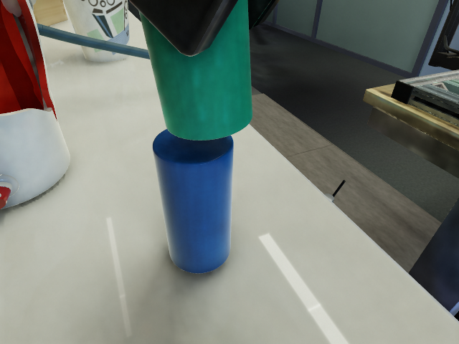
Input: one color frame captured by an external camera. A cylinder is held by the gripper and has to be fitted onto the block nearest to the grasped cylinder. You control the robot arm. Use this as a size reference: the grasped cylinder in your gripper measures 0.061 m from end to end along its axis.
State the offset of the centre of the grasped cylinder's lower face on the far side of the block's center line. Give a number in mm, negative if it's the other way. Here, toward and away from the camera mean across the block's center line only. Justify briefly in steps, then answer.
Lower end at (209, 119), block at (193, 140)
Gap along the axis ≈ 9.8 mm
Pushed straight on, it lands at (209, 143)
Its miss has a component of 3.6 px closer to the camera
Scale that way ≈ 1.42 px/mm
Offset = 3.6 / 1.42 = 2.5 mm
Answer: -2.5

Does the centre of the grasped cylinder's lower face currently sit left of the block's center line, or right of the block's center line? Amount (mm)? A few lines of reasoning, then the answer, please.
Lower end at (209, 119), block at (193, 140)
Gap along the axis ≈ 9.8 mm
Pushed straight on, it lands at (209, 143)
Its miss has a component of 16.4 px right
Scale that way ≈ 2.75 px/mm
Offset = 16.4 / 2.75 = 6.0 mm
Answer: right, 6.0 mm
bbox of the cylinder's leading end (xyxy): [166, 101, 252, 141]
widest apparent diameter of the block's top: 82 px
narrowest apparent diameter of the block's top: 42 px
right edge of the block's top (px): (233, 139)
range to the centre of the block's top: 11.1 cm
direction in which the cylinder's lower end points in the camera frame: [0.08, 0.80, 0.59]
